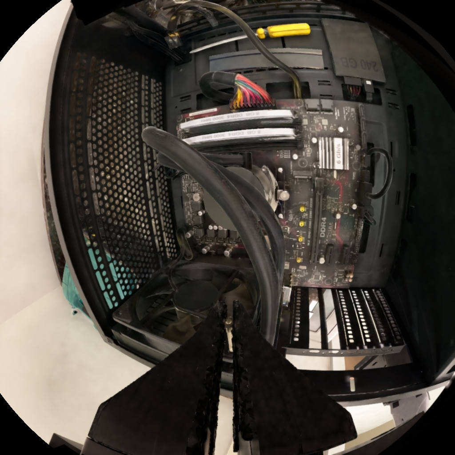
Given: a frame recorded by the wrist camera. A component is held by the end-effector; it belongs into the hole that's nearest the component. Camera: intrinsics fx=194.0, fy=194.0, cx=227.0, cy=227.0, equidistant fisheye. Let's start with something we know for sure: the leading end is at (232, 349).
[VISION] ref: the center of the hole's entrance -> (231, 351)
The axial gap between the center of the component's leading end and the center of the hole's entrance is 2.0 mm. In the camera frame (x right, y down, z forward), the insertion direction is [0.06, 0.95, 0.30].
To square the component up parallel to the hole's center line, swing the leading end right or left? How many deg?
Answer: Left, 1°
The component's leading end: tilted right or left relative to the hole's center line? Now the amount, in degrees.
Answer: Right, 1°
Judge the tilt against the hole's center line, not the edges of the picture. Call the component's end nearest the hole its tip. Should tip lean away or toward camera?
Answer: toward
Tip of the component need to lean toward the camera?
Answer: Yes
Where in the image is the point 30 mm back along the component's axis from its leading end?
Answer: (229, 327)
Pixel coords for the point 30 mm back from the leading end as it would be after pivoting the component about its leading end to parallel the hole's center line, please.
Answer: (229, 319)
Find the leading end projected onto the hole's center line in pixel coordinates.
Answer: (231, 349)
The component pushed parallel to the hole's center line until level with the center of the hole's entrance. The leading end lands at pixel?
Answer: (232, 351)
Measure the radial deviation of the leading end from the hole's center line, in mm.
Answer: 1 mm
